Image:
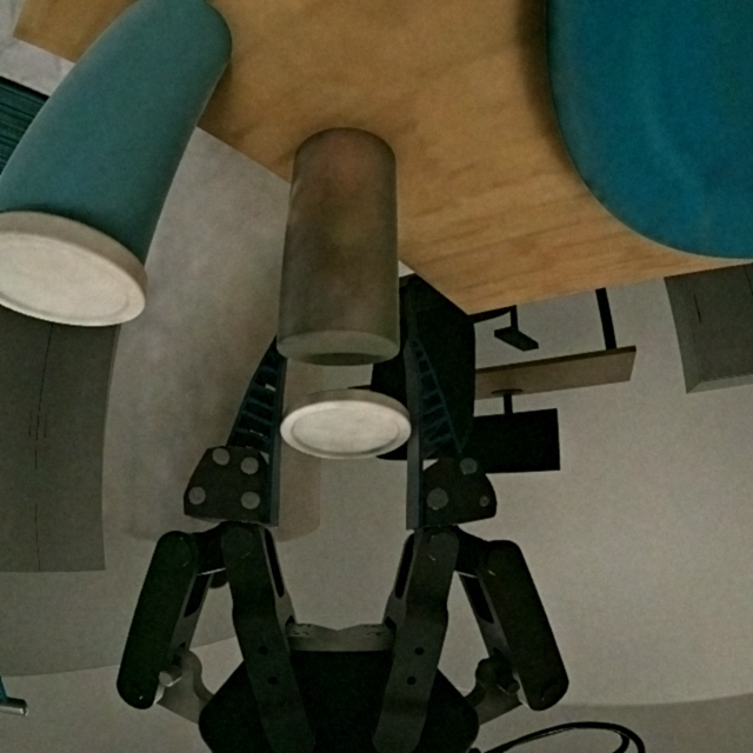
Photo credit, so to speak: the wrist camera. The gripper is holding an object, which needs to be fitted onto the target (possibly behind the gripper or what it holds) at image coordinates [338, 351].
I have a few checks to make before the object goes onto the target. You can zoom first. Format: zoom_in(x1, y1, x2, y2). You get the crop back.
zoom_in(220, 270, 450, 500)
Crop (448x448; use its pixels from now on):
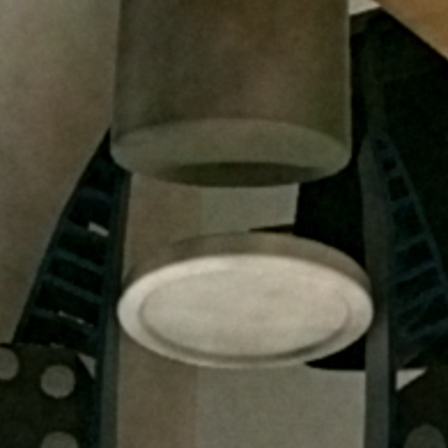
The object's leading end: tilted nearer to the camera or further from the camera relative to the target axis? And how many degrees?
22 degrees further
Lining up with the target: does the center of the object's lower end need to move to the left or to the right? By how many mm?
2.8 mm left
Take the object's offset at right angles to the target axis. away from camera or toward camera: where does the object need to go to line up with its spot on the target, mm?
toward camera, 10.3 mm
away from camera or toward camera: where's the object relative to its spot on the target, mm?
away from camera, 10.3 mm
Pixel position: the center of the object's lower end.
(245, 296)
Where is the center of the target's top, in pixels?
(230, 160)
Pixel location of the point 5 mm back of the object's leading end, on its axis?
(245, 322)
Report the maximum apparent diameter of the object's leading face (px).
249
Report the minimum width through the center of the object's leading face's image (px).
116
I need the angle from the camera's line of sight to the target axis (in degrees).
74
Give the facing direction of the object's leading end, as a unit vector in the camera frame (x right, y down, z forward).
[-0.03, -0.83, 0.56]
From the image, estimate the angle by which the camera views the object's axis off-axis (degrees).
62
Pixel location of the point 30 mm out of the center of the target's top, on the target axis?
(228, 348)
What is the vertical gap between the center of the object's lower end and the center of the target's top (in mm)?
20.8
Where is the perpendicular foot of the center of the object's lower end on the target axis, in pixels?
(228, 289)
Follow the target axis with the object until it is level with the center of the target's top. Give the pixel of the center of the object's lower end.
(246, 176)
